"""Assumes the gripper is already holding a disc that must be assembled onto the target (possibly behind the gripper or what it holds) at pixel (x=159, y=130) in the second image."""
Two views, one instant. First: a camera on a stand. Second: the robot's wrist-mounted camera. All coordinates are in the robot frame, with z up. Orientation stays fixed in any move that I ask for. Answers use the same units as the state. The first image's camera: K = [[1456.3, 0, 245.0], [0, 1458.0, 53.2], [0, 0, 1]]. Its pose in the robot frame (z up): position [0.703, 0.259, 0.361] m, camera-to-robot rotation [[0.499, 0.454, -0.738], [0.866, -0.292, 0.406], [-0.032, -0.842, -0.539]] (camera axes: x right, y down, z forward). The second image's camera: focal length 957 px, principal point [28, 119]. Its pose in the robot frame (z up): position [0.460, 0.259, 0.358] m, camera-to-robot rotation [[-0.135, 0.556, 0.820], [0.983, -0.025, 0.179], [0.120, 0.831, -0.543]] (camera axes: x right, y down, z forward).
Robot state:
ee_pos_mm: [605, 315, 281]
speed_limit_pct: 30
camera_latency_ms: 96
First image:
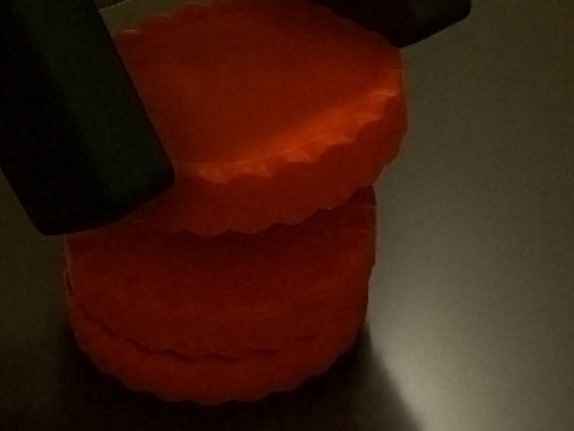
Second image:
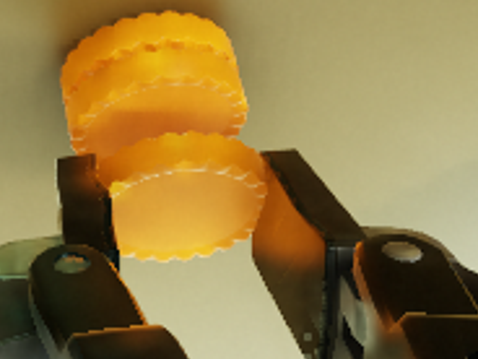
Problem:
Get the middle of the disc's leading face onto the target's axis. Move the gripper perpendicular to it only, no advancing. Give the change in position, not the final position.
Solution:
[-3, -2, 0]

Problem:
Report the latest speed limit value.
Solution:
30%
